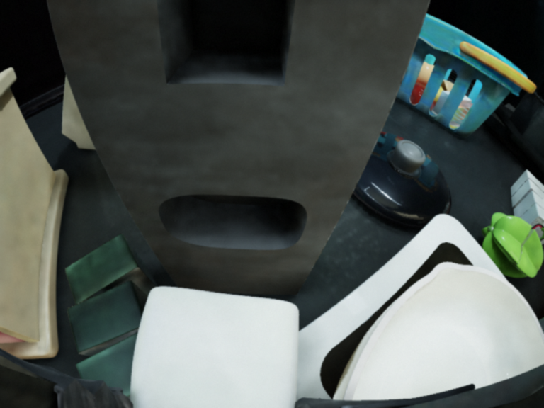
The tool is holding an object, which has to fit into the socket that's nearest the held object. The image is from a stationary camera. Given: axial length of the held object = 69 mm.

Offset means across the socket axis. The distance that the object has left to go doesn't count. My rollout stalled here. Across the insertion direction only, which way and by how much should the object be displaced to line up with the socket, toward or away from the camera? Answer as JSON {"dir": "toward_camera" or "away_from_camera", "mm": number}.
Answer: {"dir": "toward_camera", "mm": 5.9}

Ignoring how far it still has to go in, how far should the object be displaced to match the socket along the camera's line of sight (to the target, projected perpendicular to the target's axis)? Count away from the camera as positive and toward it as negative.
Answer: -5.9 mm

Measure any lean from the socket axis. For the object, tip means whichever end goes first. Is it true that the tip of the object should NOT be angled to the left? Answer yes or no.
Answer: no
